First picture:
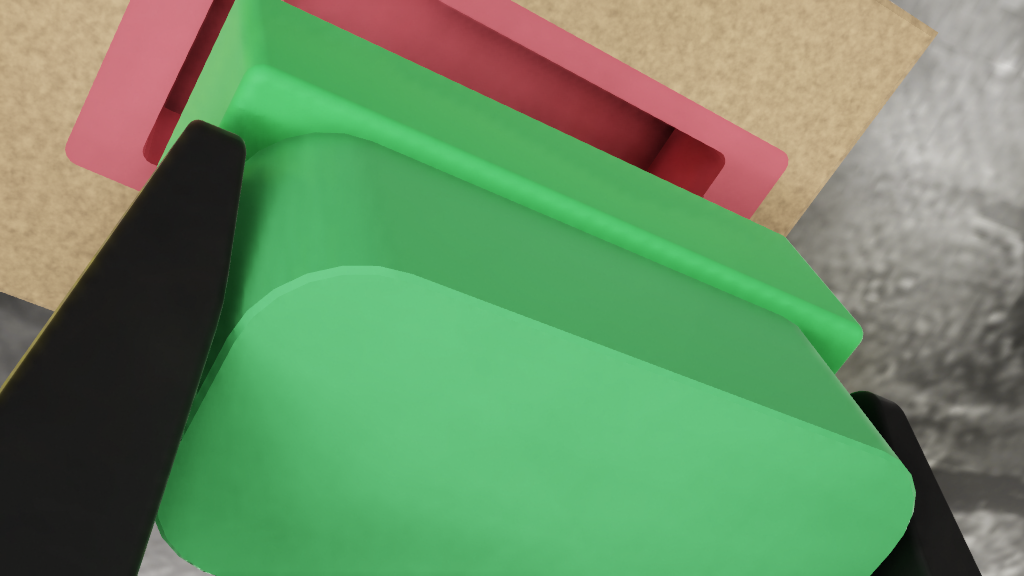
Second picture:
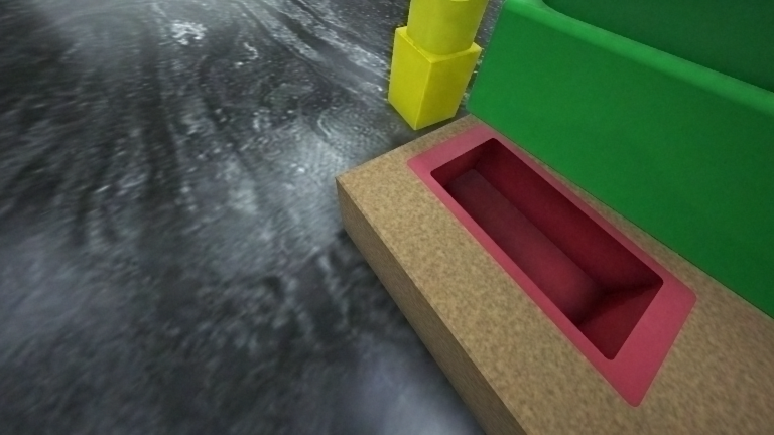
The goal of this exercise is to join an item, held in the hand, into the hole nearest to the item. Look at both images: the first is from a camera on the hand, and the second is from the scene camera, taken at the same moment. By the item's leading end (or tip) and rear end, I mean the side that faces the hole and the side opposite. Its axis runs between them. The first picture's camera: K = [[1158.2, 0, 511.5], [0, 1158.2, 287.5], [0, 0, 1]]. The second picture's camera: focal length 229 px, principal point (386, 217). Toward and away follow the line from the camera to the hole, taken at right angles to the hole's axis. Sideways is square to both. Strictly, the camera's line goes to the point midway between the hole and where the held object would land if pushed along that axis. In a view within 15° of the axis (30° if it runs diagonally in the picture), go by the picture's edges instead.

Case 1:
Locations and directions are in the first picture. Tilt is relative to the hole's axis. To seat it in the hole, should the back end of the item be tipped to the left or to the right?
left
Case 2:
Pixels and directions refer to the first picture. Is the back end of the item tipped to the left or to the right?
right
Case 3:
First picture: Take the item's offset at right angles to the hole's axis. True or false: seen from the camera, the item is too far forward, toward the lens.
True
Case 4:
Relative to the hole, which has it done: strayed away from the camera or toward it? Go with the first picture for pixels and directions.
toward
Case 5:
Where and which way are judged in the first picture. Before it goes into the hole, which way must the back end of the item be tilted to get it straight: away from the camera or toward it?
The back end must be tilted 3° toward the camera.
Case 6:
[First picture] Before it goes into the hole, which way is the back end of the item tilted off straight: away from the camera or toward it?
The back end is tilted 3° away from the camera.
